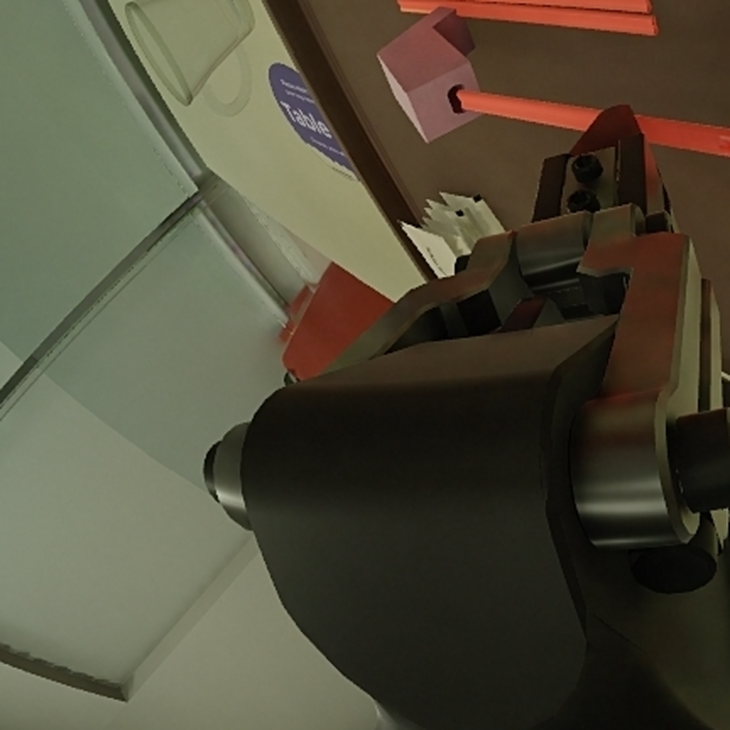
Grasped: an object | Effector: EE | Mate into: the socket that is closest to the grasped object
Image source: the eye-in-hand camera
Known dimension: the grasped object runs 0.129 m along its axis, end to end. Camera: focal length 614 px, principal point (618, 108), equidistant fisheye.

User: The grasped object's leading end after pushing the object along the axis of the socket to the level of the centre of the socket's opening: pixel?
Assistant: (456, 93)

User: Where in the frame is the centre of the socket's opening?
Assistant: (459, 99)

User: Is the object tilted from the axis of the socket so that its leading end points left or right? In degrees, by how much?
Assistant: Left, 15.7°

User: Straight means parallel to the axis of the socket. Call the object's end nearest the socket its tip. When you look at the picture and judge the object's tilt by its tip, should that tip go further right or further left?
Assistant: The tip should go further right.

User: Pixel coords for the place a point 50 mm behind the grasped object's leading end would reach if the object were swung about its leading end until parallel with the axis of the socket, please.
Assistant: (530, 170)

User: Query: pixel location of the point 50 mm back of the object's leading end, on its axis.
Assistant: (569, 117)

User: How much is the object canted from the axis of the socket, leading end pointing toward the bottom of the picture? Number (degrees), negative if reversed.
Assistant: 11.8

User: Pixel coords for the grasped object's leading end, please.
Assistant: (462, 99)

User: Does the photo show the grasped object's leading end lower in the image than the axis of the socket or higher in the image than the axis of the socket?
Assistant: Higher

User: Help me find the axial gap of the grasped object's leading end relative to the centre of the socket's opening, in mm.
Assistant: 5.5 mm
